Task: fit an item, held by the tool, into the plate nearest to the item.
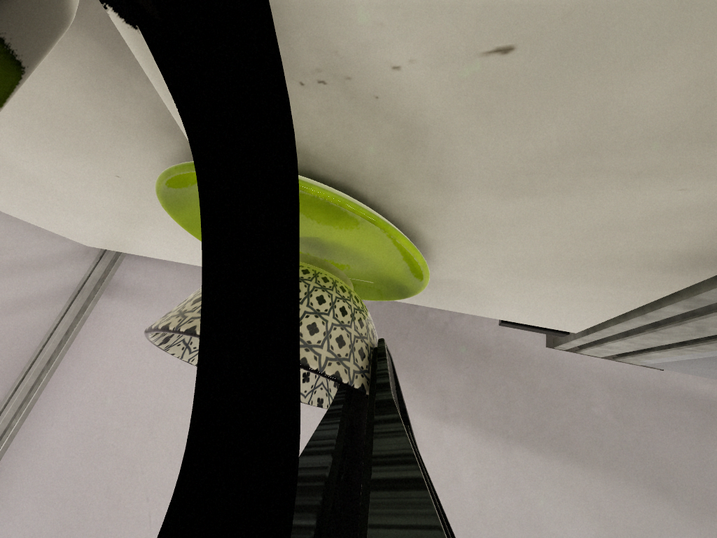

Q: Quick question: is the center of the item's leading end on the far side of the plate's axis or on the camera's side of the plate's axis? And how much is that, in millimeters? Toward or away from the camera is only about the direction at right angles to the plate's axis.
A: 6 mm to the far side

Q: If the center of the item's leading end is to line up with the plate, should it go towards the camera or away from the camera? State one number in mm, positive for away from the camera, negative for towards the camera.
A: -6

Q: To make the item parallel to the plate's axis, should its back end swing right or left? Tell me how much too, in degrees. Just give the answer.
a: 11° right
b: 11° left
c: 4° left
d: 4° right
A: d

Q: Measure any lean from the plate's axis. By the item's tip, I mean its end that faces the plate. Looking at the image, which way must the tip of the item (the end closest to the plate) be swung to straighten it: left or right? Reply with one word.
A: left

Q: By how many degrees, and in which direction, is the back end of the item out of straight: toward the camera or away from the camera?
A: 14°, toward the camera

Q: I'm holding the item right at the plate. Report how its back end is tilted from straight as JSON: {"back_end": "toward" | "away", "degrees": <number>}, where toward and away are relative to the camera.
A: {"back_end": "toward", "degrees": 14}

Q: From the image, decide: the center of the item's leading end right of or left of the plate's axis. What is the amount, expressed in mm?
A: 11 mm right

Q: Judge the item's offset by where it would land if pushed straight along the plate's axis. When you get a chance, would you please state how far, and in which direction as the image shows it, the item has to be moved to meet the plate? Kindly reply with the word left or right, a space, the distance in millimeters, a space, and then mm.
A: left 11 mm
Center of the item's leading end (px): (312, 279)
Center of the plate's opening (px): (299, 259)
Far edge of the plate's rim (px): (294, 284)
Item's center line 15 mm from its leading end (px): (303, 300)
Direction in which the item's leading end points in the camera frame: [0.24, -0.80, 0.55]
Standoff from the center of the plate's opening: 8 mm
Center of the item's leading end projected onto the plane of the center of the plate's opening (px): (316, 267)
